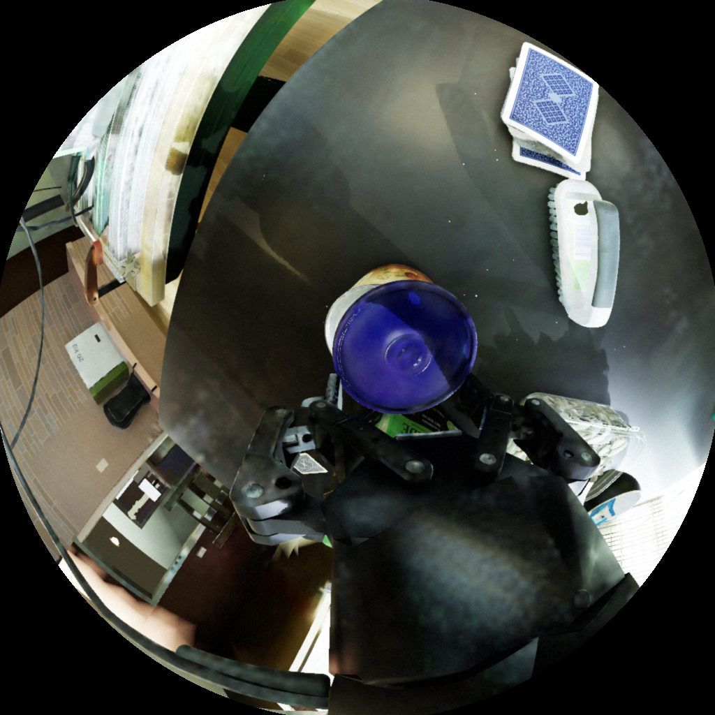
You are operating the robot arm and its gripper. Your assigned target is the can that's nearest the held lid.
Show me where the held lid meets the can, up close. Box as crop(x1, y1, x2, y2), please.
crop(220, 170, 590, 540)
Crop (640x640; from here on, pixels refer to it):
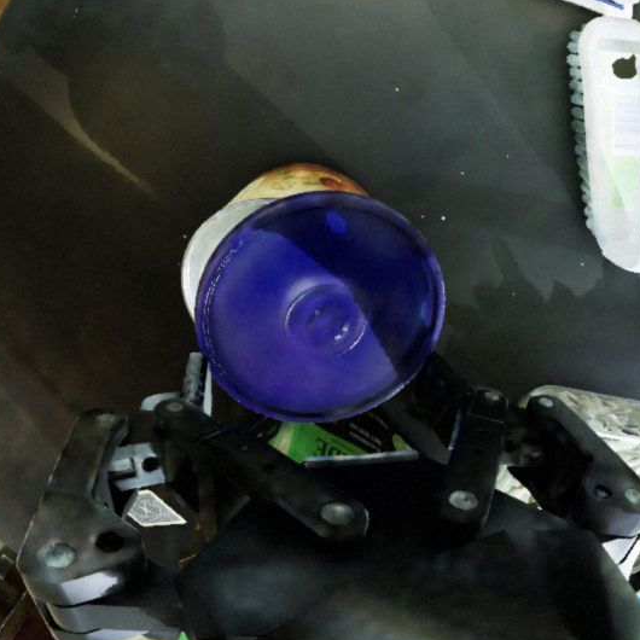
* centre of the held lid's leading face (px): (322, 316)
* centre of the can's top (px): (277, 300)
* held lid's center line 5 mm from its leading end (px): (325, 323)
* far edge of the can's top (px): (251, 372)
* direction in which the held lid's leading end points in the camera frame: [-0.01, -0.48, 0.88]
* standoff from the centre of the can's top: 19.4 mm
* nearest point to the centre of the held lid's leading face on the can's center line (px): (264, 327)
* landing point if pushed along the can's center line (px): (330, 289)
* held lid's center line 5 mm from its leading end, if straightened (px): (320, 324)

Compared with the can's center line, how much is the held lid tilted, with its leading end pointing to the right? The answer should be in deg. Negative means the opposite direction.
-17

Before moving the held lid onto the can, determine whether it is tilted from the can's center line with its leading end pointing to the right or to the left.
left

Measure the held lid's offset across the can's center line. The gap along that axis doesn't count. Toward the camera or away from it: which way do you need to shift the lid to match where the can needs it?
Away

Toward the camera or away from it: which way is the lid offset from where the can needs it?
Toward

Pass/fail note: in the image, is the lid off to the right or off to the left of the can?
Off to the right

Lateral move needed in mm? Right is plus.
-18.2 mm

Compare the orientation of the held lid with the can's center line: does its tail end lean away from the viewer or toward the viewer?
toward

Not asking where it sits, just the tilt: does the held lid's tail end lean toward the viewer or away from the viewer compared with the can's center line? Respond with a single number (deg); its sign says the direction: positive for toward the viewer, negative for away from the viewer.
12
